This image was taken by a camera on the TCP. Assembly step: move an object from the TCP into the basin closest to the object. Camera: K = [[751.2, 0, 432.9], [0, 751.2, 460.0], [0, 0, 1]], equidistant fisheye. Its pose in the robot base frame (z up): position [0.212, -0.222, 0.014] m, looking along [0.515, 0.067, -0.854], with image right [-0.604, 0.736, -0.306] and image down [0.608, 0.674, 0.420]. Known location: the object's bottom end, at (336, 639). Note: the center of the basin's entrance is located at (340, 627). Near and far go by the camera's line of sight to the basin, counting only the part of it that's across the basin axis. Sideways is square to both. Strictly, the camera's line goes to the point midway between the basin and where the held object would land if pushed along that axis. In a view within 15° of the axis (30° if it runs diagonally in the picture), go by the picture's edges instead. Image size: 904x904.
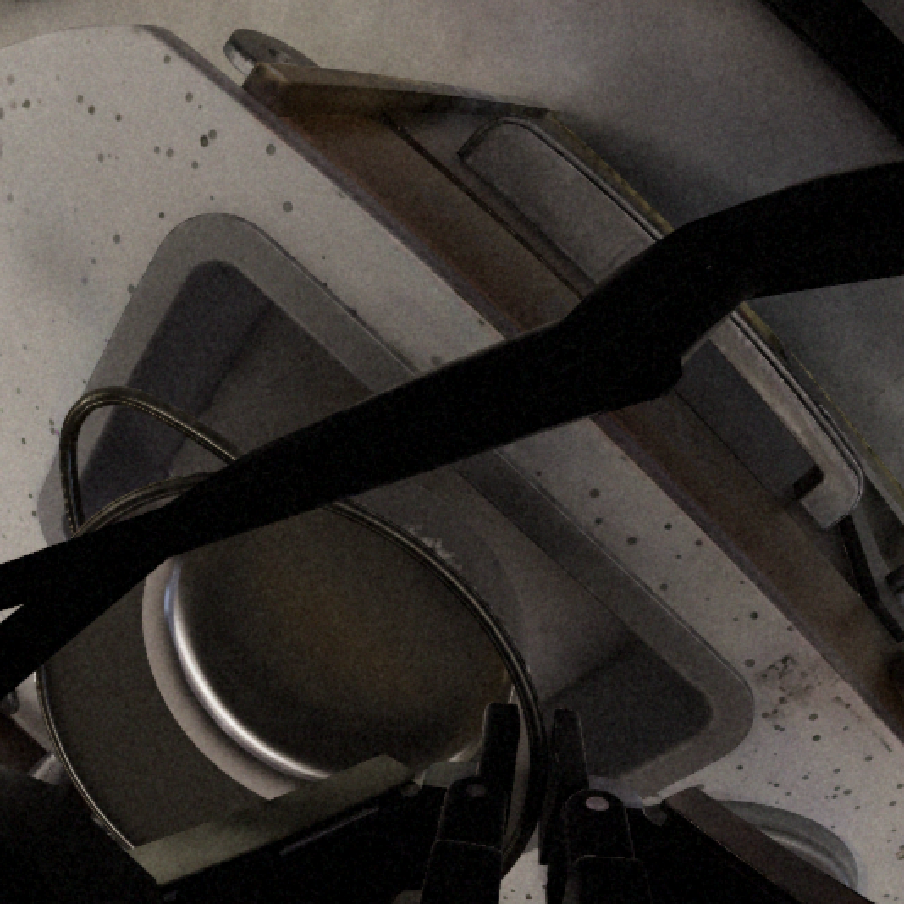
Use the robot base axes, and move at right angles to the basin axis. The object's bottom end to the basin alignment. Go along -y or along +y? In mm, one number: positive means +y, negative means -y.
3.4
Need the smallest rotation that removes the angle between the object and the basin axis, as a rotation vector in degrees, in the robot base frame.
[-4, 15, 0]
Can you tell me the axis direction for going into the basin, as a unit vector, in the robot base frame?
[0.00, 0.00, -1.00]
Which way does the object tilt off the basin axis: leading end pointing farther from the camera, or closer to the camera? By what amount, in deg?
16 degrees farther
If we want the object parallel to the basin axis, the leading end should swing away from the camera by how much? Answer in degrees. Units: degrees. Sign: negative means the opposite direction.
-16
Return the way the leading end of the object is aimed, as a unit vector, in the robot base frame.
[0.26, 0.06, -0.96]
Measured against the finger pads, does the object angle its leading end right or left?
right
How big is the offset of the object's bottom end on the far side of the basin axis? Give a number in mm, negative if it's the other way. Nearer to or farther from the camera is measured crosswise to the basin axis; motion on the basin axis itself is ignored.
-25.8
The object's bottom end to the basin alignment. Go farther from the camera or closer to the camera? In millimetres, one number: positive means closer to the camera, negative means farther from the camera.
-25.8
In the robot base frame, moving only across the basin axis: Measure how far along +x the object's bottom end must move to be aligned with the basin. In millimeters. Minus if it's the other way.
25.6
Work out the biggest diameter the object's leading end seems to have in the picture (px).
336
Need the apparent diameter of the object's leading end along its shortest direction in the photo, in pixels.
286
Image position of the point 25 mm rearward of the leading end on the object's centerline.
(309, 677)
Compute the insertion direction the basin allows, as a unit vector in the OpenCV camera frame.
[0.31, -0.42, 0.85]
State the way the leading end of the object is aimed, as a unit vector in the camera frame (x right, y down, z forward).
[0.18, -0.20, 0.96]
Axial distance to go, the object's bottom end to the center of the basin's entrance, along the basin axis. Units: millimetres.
30.3 mm
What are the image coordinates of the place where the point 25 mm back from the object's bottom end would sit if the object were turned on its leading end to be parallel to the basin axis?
(300, 692)
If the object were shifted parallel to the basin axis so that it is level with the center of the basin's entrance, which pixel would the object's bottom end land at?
(373, 584)
